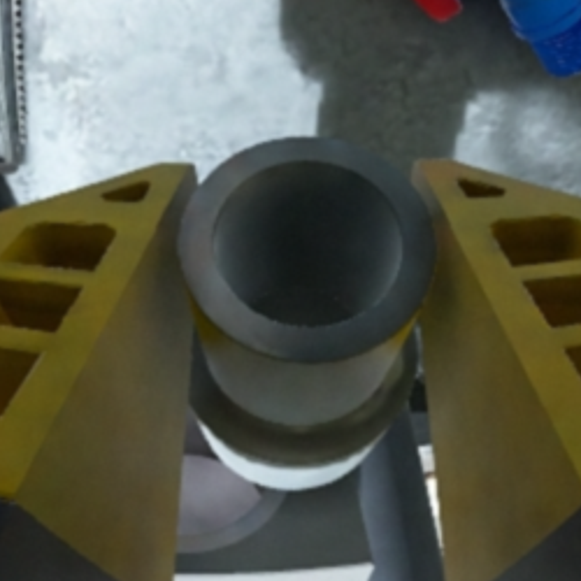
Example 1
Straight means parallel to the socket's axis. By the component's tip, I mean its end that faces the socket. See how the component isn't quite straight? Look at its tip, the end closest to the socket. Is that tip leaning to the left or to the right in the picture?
Right

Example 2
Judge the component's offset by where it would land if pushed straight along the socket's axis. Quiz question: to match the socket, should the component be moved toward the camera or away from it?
Toward it

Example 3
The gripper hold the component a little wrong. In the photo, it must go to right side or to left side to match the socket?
Left side

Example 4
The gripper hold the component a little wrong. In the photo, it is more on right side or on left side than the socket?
Right side

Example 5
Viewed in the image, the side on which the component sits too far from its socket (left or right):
Right

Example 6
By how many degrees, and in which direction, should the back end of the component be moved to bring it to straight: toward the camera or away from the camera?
22°, away from the camera

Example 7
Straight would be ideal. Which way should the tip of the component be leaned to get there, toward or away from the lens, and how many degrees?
Toward the lens, 22°

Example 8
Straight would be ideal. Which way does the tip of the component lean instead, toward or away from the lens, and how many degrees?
Away from the lens, 22°
